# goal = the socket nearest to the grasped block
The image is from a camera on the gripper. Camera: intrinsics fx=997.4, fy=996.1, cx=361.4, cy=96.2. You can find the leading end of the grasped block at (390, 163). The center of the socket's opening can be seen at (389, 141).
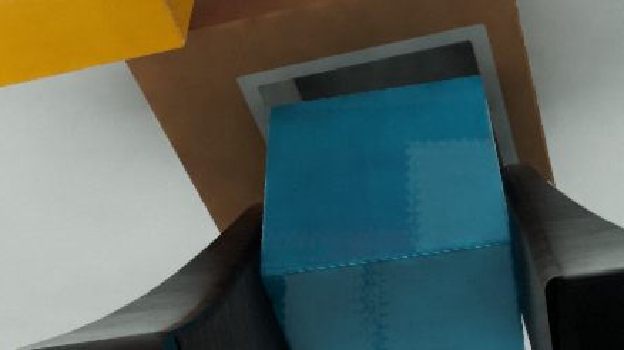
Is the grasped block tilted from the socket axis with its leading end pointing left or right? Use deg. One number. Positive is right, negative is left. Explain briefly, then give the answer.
Leading end at (390, 163)
30 mm back along its center line: (399, 287)
If it were straight, that would be at (395, 285)
The difference has a component of 4.4 px right
At about 5.81 px/mm, that's 4.4 / 5.81 = 0.8 mm
Its rear end leans asin(0.8 / 30) = 2° that way, so its leading end points left
Answer: -2
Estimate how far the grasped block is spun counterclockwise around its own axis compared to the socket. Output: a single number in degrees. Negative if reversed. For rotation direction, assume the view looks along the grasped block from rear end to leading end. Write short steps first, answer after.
Across its leading end, its midline runs from (292, 177) to (491, 148)
Matched to the socket, that would run from (294, 184) to (489, 142)
So it's rolled about 5° clockwise
Answer: -5
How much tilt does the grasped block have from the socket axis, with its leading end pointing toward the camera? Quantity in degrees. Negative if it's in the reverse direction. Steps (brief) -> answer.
Leading end at (390, 163)
30 mm back along its center line: (399, 287)
If it were straight, that would be at (395, 285)
The difference has a component of 2.1 px away from the camera
At about 3.69 px/mm, that's 2.1 / 3.69 = 0.6 mm
Its rear end leans asin(0.6 / 30) = 1° that way, so its leading end points toward the camera
Answer: +1
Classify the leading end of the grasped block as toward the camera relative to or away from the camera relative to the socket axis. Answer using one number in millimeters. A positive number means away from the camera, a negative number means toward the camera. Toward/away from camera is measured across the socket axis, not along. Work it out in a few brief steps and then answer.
Leading end at (390, 163), socket at (389, 141)
Gap along the axis ≈ 2.5 mm
Pushed straight in, it lands at (390, 154)
Its miss has a component of 13.0 px away from the camera
Scale that way ≈ 3.71 px/mm
Offset = 13.0 / 3.71 = 3.5 mm
Answer: +3.5
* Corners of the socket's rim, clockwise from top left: (256, 86), (471, 39), (510, 191), (320, 228)
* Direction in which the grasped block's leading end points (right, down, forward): [-0.03, -0.66, 0.75]
